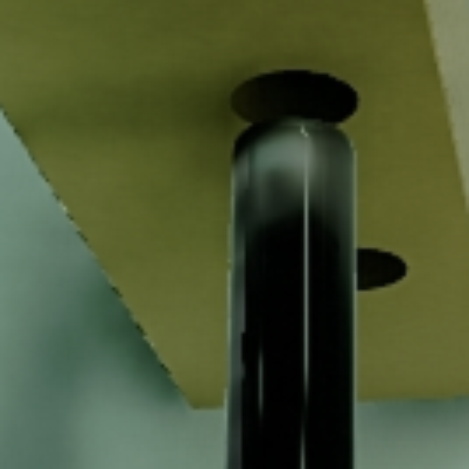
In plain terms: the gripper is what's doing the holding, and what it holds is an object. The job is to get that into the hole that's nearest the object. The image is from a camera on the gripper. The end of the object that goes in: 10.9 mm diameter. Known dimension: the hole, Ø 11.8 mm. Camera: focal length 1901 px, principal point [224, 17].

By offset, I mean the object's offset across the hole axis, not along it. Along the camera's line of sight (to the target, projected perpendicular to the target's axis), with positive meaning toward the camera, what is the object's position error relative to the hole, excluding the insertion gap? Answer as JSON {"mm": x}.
{"mm": 1.8}
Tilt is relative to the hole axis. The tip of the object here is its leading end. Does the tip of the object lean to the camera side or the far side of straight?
It leans to the camera side, by 5°.
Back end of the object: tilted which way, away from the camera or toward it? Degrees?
Away from the camera, 5°
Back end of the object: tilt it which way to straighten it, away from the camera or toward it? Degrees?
Toward the camera, 5°
